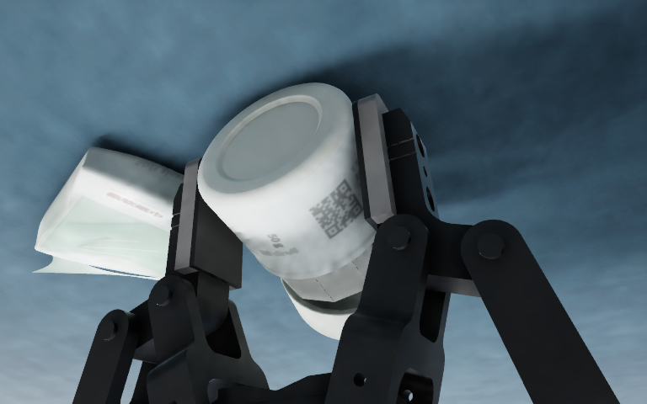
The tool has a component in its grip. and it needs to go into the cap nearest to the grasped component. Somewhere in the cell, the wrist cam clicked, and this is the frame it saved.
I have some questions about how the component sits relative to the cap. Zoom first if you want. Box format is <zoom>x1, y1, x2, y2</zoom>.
<zoom>210, 70, 490, 350</zoom>
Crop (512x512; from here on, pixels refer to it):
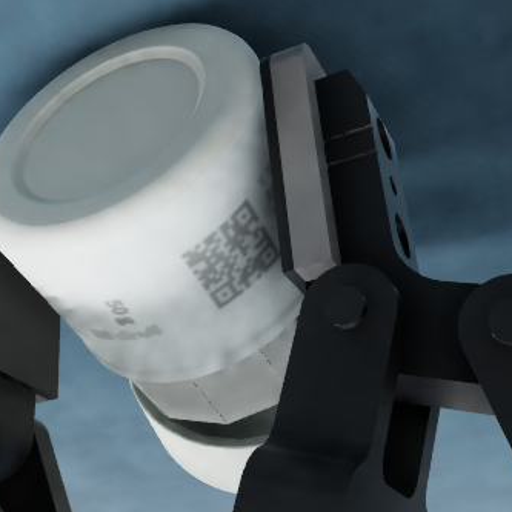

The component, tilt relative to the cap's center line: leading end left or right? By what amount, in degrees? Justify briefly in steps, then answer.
Leading end at [240, 313]
30 mm back along its center line: [164, 204]
If it were straight, that would be at [189, 206]
The difference has a component of 22.4 px left
At about 6.17 px/mm, that's 22.4 / 6.17 = 3.6 mm
Its rear end leans asin(3.6 / 30) = 7° that way, so its leading end points right
Answer: 7 degrees right

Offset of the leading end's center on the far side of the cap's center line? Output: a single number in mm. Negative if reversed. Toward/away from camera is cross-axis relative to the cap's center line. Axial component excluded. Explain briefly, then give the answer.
Leading end at [240, 313], cap at [252, 325]
Gap along the axis ≈ 6.7 mm
Pushed straight in, it lands at [250, 333]
Its miss has a component of 6.9 px closer to the camera
Scale that way ≈ 4.16 px/mm
Offset = 6.9 / 4.16 = 1.7 mm
Answer: -1.7

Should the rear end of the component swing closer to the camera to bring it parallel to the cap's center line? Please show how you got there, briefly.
If it were straight, the component would be seen about 39° from end-on
It's seen about 46° from end-on
Its rear end leans 46 - 39 = 7° farther from the camera, so its leading end points closer to the camera
Answer: Yes

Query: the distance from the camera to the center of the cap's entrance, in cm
17.3 cm

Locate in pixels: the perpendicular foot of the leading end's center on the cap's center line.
[242, 305]
